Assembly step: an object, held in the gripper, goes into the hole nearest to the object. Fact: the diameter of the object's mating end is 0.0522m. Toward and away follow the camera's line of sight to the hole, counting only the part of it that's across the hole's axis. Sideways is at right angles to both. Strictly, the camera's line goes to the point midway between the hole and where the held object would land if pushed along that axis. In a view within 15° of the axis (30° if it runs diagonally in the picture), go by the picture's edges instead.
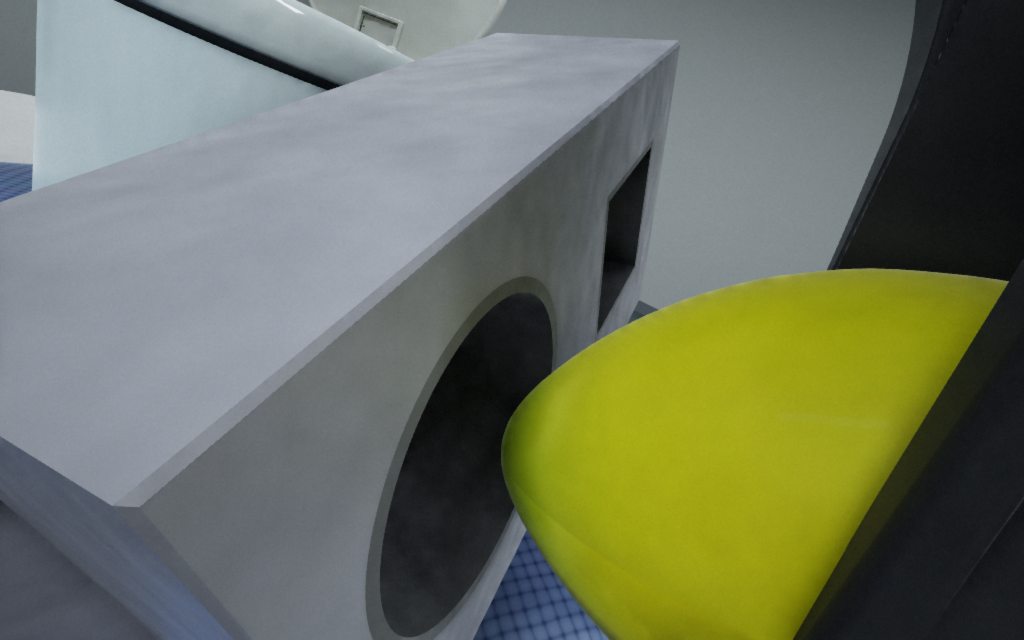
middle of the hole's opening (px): (488, 455)
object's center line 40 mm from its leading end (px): (807, 500)
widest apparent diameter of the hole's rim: 366 px
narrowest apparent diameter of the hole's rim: 120 px
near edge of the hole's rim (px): (414, 431)
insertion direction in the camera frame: [-0.90, -0.25, 0.36]
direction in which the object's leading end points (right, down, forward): [-0.91, -0.08, 0.40]
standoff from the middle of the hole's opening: 2.8 mm
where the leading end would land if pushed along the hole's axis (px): (491, 436)
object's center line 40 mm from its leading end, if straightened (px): (795, 549)
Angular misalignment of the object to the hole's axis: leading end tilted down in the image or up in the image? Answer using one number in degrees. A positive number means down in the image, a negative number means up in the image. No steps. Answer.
8
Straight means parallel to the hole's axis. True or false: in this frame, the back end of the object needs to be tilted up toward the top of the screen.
False
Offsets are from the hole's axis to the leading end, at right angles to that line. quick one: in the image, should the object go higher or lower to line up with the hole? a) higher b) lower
b
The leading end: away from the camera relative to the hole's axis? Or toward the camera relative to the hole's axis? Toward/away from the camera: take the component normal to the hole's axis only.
toward
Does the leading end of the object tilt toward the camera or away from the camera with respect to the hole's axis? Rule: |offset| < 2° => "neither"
away
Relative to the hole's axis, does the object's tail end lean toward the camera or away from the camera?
toward
